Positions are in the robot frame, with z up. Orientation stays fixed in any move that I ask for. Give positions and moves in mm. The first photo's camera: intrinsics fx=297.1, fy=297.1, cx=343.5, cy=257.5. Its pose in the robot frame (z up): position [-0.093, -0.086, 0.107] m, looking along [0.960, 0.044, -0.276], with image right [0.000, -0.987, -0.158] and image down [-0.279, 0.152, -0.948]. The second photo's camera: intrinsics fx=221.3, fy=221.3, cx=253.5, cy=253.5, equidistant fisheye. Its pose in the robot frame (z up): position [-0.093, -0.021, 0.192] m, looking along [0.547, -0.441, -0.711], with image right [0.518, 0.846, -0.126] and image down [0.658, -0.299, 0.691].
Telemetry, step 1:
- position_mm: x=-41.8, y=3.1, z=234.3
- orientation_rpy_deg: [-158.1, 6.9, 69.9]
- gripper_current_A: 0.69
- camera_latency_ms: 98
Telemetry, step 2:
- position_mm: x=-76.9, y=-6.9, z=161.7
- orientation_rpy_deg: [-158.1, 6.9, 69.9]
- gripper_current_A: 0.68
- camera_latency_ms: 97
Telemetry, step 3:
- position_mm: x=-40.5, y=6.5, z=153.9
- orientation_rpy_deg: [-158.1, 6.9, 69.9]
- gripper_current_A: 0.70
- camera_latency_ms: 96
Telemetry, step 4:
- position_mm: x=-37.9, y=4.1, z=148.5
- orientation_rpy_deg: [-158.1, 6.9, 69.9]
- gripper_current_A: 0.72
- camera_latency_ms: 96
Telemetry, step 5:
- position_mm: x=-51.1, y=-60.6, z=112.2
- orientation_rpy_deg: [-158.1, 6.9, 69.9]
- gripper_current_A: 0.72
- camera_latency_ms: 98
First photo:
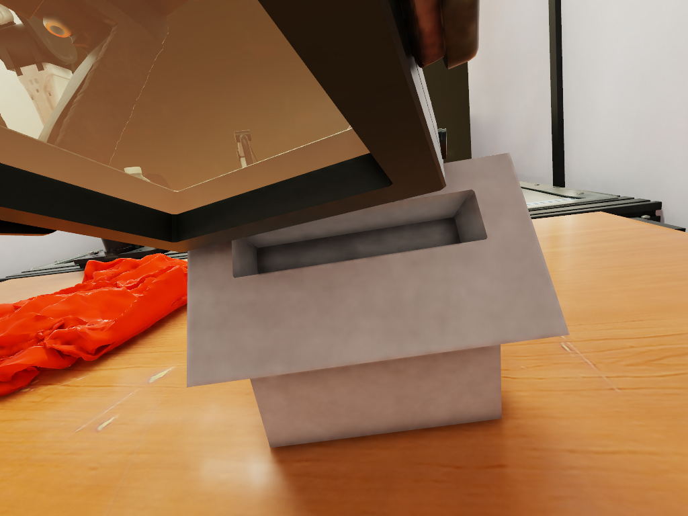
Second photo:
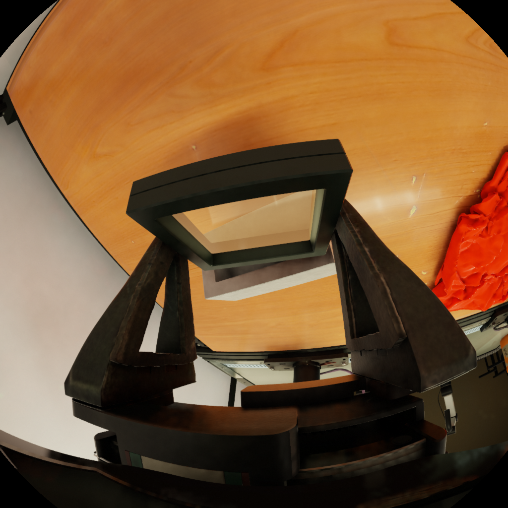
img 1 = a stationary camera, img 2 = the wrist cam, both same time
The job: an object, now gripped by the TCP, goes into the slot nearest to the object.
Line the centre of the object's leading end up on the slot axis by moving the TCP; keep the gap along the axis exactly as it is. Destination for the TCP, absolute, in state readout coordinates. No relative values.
x=-53.2, y=-75.1, z=108.8
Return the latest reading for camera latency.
98 ms
